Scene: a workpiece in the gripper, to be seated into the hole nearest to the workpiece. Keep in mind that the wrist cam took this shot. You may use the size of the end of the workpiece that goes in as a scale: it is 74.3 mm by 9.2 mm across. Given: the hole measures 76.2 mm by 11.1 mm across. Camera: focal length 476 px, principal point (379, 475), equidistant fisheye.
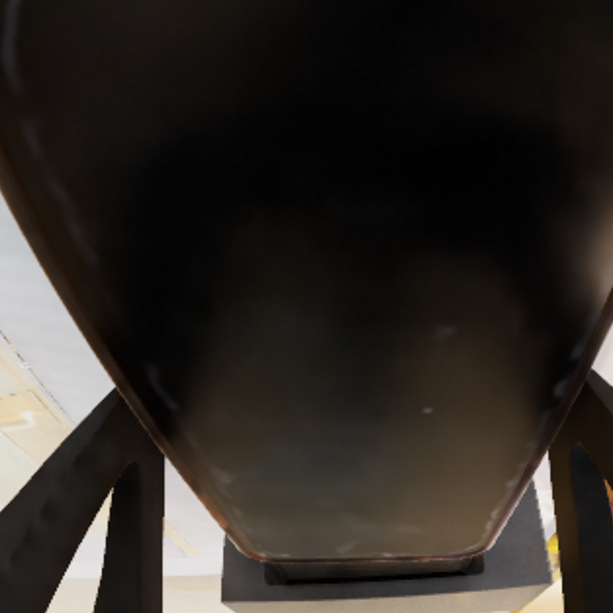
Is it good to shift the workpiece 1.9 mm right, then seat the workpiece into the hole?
Yes. It's already straight, so go ahead.
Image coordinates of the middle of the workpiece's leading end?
(366, 550)
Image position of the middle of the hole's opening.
(374, 566)
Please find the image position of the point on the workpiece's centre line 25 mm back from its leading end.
(363, 519)
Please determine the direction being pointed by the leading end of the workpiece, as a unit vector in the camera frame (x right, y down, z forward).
[0.01, 0.47, 0.88]
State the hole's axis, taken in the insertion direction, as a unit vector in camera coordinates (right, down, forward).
[0.01, 0.46, 0.89]
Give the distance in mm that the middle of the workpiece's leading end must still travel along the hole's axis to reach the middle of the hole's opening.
17.7 mm
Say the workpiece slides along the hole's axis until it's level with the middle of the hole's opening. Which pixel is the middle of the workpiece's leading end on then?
(368, 566)
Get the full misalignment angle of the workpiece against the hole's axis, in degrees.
1
